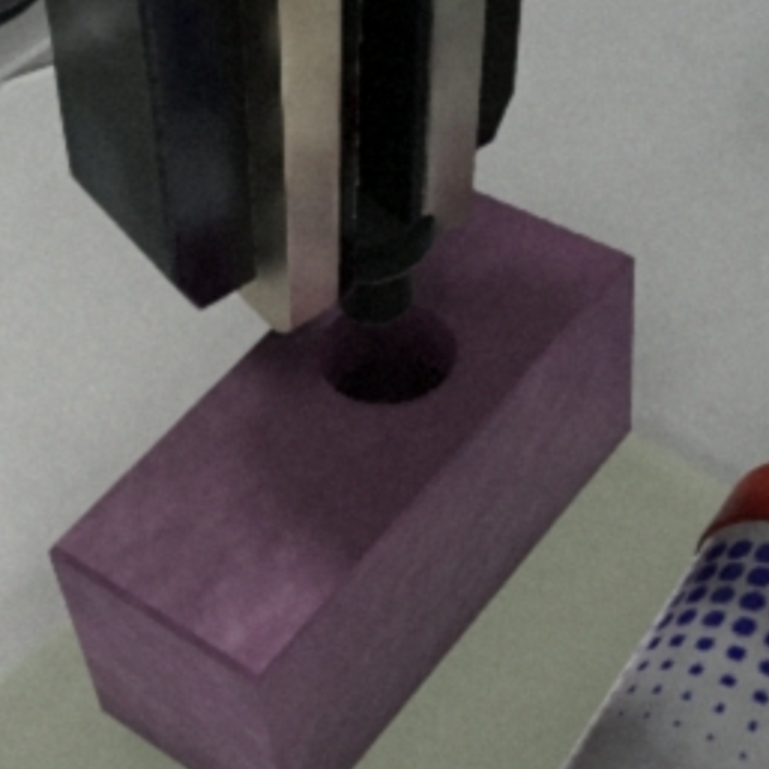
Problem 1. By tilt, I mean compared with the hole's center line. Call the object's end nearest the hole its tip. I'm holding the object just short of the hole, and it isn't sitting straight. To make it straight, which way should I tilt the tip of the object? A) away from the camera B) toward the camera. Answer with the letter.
B

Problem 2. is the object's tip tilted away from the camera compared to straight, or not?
yes

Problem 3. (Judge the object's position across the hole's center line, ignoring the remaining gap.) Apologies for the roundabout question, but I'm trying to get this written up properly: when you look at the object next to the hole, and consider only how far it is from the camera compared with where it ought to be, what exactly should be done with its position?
Move it closer to the camera

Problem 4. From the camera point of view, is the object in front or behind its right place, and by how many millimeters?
Behind, 3.5 mm

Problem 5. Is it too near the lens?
No
